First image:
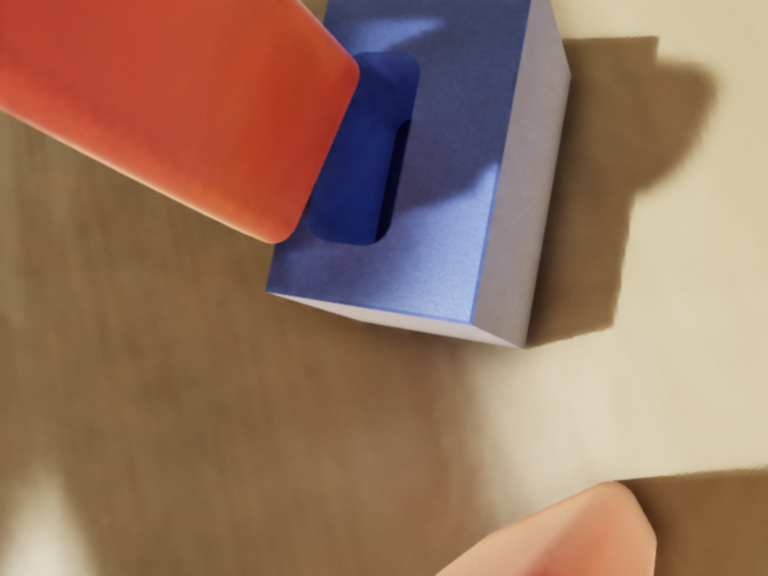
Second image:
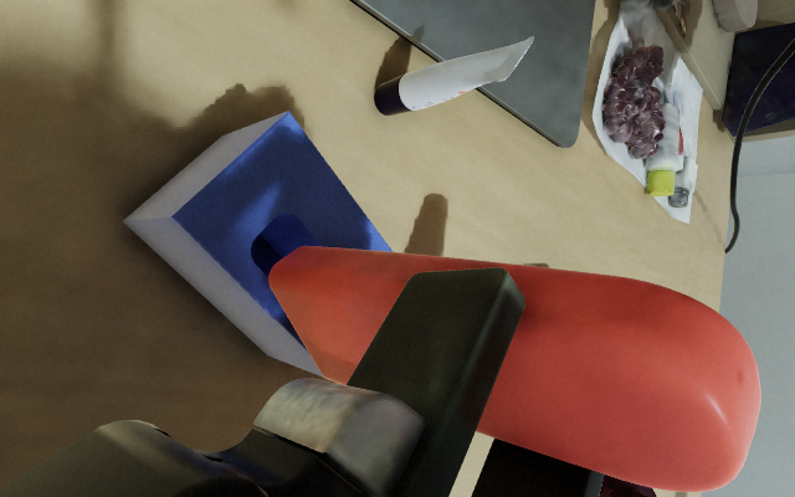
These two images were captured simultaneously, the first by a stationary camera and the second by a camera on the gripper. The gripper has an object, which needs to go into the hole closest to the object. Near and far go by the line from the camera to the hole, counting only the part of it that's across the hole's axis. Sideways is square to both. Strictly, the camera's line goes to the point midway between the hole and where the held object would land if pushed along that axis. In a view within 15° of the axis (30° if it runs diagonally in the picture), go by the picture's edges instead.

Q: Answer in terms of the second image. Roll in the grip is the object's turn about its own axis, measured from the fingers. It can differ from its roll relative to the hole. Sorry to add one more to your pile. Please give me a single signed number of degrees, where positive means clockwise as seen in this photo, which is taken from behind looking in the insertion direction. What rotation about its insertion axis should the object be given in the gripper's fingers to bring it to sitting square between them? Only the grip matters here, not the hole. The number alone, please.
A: -14
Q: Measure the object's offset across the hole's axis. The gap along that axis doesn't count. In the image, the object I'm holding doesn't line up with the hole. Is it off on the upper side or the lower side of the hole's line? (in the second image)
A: lower
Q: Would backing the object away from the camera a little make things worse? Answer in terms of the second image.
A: No
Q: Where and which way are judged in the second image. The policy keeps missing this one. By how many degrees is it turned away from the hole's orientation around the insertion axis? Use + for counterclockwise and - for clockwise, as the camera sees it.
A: -13°
